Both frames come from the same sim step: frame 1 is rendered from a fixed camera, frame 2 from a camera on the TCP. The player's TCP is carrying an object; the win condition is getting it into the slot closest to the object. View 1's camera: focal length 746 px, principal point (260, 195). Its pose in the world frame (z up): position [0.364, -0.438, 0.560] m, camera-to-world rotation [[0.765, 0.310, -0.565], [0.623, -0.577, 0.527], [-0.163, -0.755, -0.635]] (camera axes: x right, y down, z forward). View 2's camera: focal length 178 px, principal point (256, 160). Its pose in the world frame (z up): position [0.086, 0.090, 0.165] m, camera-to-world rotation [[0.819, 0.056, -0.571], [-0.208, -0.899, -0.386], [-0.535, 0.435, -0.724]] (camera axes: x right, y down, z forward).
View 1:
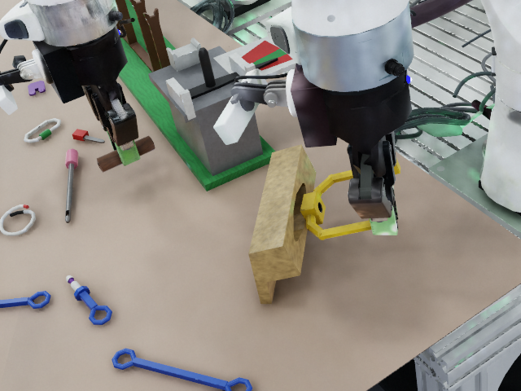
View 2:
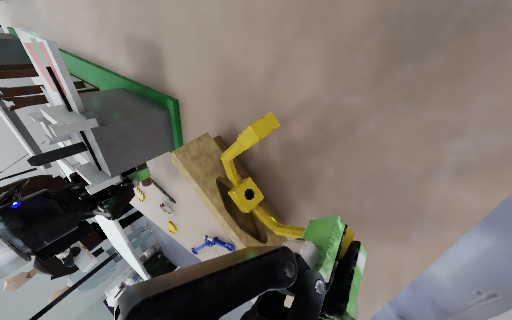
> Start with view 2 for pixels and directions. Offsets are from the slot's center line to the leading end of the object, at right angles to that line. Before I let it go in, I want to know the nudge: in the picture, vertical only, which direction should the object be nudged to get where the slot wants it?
Down
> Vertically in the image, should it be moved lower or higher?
Lower
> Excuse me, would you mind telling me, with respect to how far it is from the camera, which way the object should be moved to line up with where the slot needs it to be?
Nearer the camera
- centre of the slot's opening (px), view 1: (300, 211)
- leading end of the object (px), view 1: (305, 210)
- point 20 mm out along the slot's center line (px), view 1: (318, 206)
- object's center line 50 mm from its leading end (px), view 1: (351, 200)
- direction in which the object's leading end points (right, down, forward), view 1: [-0.88, 0.21, 0.42]
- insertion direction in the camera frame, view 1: [-0.89, 0.23, 0.39]
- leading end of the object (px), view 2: (243, 195)
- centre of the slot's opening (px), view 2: (242, 210)
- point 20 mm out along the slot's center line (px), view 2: (250, 209)
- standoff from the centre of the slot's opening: 1.0 mm
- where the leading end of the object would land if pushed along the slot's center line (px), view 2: (242, 195)
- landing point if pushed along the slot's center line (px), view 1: (305, 210)
